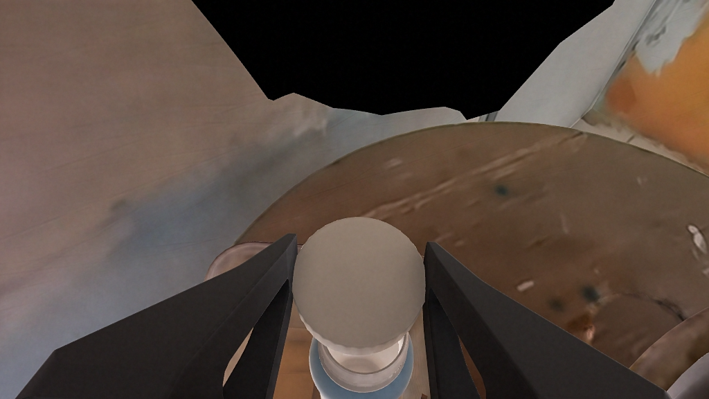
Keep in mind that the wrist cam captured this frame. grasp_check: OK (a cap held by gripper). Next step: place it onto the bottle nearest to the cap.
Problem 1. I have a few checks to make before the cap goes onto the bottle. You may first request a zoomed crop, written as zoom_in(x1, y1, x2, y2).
zoom_in(260, 149, 510, 399)
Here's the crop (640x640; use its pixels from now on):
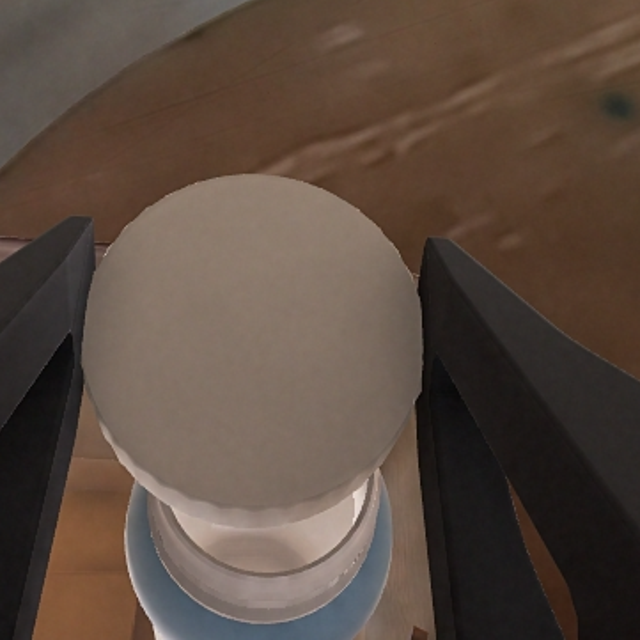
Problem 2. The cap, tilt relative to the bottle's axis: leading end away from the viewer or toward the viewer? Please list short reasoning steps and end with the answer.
If it were straight, the cap would be seen about 22° from end-on
It's seen about 17° from end-on
Its top leans 22 - 17 = 5° toward the viewer, so its leading end points away from the viewer
Answer: away
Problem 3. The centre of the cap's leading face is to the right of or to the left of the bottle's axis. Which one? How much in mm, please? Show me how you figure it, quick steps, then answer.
Leading end at (250, 361), bottle at (266, 463)
Gap along the axis ≈ 34.4 mm
Pushed straight on, it lands at (245, 447)
Its miss has a component of 21.8 px to the left
Scale that way ≈ 6.49 px/mm
Offset = 21.8 / 6.49 = 3.4 mm
Answer: 3.4 mm left
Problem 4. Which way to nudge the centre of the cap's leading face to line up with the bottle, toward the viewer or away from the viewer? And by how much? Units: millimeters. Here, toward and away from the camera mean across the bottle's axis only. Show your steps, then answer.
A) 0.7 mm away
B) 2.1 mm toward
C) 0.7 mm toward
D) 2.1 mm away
Leading end at (250, 361), bottle at (266, 463)
Gap along the axis ≈ 34.4 mm
Pushed straight on, it lands at (245, 447)
Its miss has a component of 13.6 px away from the viewer
Scale that way ≈ 6.46 px/mm
Offset = 13.6 / 6.46 = 2.1 mm
Answer: B
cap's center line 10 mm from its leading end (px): (252, 336)
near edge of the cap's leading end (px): (235, 529)
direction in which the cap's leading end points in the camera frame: [-0.01, 0.48, 0.88]
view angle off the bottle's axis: 17°
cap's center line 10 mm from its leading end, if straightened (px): (252, 328)
